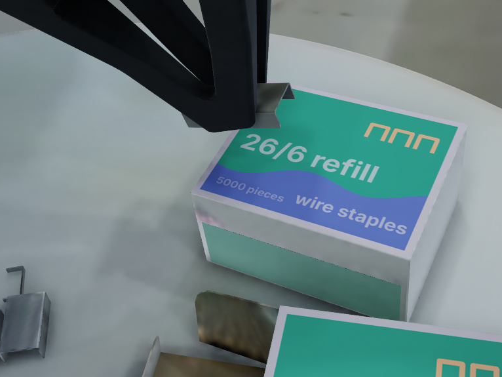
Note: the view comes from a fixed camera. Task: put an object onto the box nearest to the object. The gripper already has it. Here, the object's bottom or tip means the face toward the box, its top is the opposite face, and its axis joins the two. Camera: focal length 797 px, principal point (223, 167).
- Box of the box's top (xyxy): [188, 77, 468, 260]
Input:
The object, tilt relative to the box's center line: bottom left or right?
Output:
Right
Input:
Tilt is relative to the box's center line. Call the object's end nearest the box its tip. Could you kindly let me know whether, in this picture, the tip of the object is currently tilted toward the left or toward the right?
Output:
The tip is tilted toward the right.
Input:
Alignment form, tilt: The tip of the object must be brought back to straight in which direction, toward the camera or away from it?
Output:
The tip must be brought back 4° away from the camera.
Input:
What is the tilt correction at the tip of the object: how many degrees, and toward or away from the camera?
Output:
4° away from the camera
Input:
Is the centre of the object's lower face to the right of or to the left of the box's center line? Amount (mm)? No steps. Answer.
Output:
Left, 24.0 mm
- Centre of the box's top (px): (329, 157)
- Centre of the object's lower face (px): (241, 112)
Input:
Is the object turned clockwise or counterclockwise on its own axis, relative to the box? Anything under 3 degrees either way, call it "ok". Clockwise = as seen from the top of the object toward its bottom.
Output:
Counterclockwise
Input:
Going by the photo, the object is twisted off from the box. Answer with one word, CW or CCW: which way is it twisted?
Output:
CCW
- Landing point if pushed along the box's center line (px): (247, 151)
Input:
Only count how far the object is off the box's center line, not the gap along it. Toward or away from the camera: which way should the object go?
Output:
Toward the camera
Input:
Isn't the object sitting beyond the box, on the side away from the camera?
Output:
Yes
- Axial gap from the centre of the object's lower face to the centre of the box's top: 15.6 mm
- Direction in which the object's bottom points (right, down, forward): [0.35, 0.69, 0.63]
